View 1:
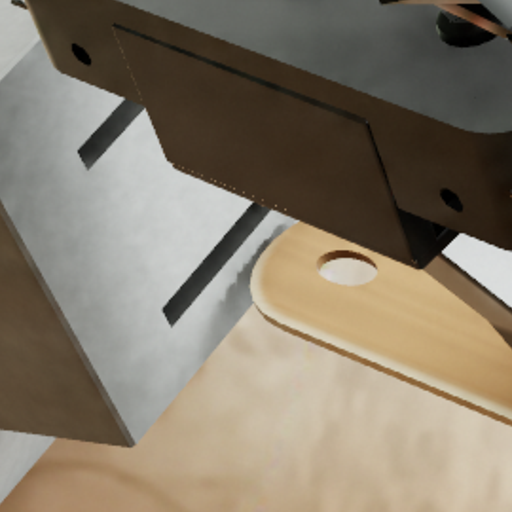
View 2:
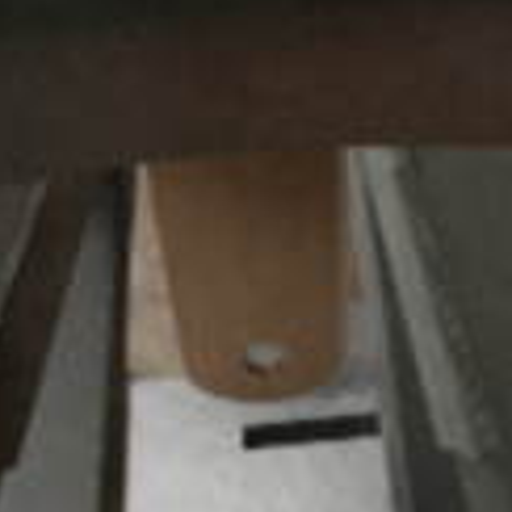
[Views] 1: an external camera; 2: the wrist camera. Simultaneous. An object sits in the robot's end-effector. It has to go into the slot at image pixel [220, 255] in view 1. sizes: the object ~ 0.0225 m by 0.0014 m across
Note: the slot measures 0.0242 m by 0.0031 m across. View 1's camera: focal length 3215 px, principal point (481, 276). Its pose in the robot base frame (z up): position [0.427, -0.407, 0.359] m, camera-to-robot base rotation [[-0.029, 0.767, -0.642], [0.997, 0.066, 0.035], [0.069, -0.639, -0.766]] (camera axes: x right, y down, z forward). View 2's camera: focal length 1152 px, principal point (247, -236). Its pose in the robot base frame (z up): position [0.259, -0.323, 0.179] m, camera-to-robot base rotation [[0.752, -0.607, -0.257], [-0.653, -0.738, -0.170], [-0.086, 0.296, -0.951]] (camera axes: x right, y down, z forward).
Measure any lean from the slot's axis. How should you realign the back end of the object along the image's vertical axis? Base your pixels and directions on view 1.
Tilt it up

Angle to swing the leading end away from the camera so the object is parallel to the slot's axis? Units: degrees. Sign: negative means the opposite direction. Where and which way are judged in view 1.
-3

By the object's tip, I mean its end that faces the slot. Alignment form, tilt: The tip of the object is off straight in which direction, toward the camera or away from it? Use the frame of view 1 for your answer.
The tip is off straight by 3° away from the camera.

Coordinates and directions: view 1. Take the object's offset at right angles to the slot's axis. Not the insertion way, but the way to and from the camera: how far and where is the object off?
9 mm too far from the camera

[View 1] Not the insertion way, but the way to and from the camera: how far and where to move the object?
9 mm closer to the camera

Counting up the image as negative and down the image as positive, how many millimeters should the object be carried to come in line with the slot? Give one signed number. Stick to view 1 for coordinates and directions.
+2 mm

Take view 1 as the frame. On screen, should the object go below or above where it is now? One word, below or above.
below
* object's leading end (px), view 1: (276, 243)
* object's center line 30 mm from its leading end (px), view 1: (446, 310)
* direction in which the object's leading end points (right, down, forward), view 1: [-0.72, -0.28, 0.63]
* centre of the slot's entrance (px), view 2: (326, 429)
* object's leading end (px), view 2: (268, 397)
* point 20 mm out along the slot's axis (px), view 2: (297, 384)
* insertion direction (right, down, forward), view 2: [0.23, 0.69, 0.69]
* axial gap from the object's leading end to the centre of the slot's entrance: 2 mm
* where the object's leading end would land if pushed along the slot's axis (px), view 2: (271, 401)
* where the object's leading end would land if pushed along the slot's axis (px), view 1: (266, 242)

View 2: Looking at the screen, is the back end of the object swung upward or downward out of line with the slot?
upward

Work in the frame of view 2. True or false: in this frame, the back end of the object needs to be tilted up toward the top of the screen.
False
